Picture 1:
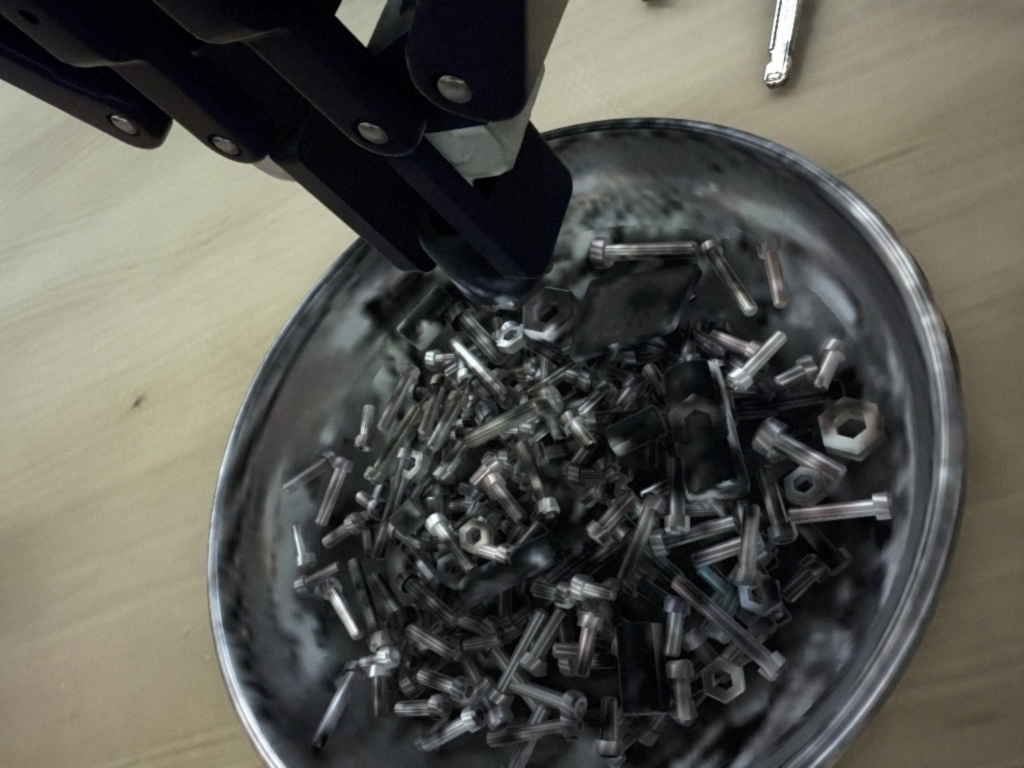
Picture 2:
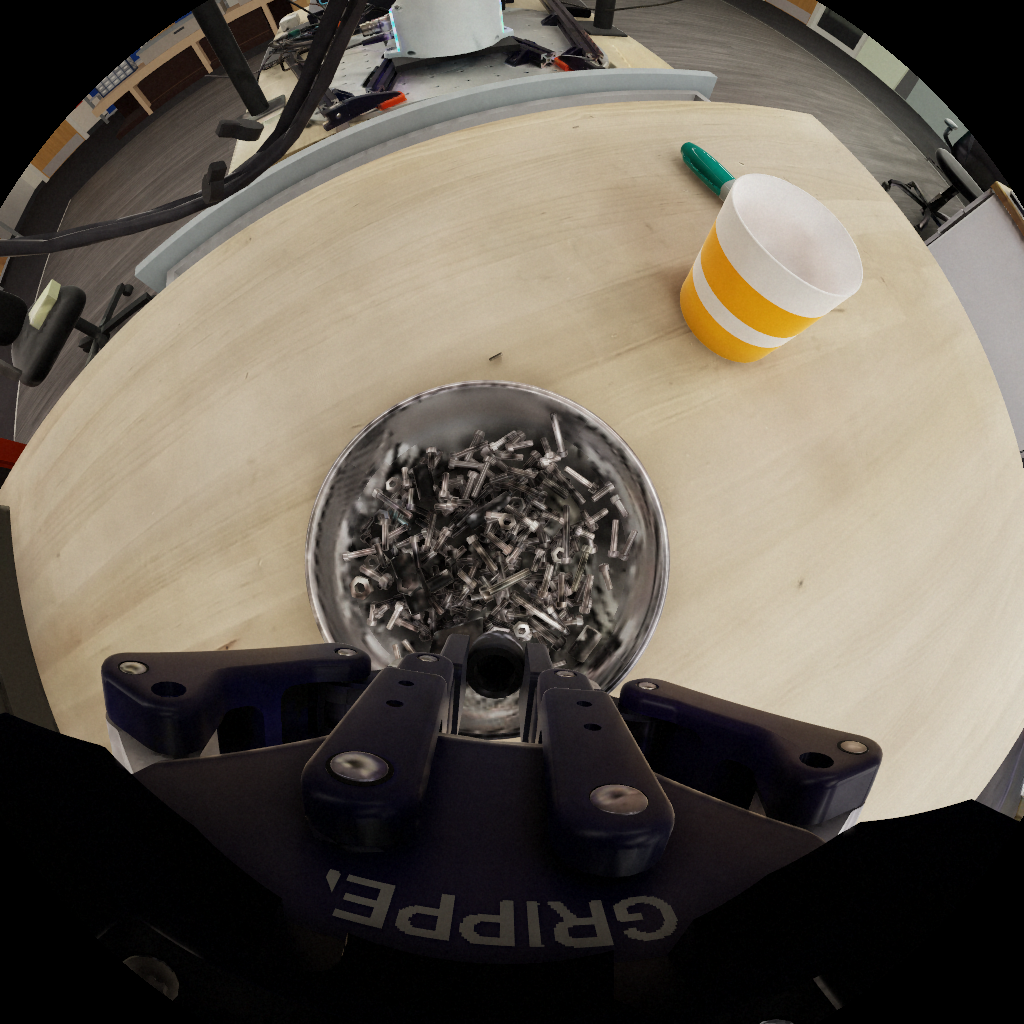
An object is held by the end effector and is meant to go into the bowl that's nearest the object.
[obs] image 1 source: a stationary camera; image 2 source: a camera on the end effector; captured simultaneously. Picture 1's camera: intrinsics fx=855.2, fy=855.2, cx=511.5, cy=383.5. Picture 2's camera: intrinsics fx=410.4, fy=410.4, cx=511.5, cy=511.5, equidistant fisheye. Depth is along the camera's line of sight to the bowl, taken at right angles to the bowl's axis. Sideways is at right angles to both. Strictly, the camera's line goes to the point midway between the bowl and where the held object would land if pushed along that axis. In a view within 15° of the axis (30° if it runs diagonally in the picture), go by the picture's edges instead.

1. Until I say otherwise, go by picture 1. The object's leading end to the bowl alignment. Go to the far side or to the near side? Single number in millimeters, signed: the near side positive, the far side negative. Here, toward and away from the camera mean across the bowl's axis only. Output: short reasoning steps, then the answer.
Leading end at (505,261), bowl at (508,437)
Gap along the axis ≈ 5.9 mm
Pushed straight in, it lands at (519,277)
Its miss has a component of 102.4 px to the far side
Scale that way ≈ 4.08 px/mm
Offset = 102.4 / 4.08 = 25.1 mm
Final answer: +25.1
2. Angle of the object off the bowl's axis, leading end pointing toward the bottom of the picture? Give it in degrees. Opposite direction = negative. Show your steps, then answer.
Leading end at (505,261)
10 mm back along its center line: (481,229)
If it were straight, that would be at (480,232)
The difference has a component of 2.9 px toward the top of the picture
At about 5.47 px/mm, that's 2.9 / 5.47 = 0.5 mm
Its tail end leans asin(0.5 / 10) = 3° that way, so its leading end points toward the bottom of the picture
Final answer: +3
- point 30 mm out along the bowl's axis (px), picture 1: (416,365)
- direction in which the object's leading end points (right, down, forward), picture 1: [0.44, 0.47, 0.76]
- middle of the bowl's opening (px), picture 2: (480,563)
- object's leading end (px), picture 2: (497,656)
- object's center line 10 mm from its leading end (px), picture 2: (495,666)
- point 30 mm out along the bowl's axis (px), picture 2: (470,567)
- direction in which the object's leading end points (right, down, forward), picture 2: [0.02, 0.02, 1.00]
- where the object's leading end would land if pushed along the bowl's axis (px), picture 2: (498,652)
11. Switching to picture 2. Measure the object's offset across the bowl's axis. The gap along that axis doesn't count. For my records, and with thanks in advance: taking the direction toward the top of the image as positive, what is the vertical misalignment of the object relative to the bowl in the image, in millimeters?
-33.6 mm
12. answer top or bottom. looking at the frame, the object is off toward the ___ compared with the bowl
bottom
